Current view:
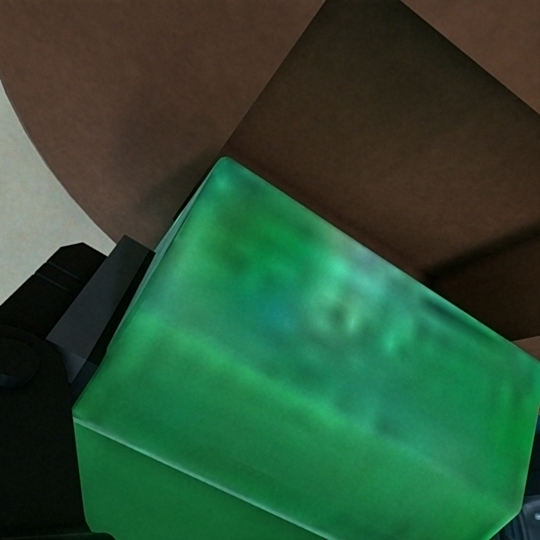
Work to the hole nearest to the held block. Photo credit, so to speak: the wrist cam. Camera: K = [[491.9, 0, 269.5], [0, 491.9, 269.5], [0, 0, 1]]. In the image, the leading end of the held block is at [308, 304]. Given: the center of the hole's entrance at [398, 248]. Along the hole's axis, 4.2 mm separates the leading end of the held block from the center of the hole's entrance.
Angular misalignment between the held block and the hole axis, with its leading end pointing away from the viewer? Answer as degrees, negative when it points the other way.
-3

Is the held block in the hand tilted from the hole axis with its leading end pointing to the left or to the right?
right

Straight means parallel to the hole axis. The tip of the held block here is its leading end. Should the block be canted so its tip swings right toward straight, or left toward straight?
Left

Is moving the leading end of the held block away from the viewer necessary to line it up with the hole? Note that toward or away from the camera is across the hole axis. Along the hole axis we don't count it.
no

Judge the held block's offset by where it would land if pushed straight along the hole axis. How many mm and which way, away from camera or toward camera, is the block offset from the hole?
22 mm away from the camera.

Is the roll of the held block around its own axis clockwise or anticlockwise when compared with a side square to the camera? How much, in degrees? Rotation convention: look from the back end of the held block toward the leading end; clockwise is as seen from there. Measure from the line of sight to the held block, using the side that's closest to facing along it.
21 deg clockwise

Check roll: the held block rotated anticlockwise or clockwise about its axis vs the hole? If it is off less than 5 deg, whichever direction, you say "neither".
neither

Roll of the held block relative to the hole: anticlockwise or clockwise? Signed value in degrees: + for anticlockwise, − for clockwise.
1

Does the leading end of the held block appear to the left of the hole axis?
yes

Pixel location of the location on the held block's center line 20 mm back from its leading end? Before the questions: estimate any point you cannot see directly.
[270, 397]

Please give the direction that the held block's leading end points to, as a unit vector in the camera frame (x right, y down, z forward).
[0.39, -0.83, 0.40]

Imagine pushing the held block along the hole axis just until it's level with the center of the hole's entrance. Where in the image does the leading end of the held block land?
[314, 287]

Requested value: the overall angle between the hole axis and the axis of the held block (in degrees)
4
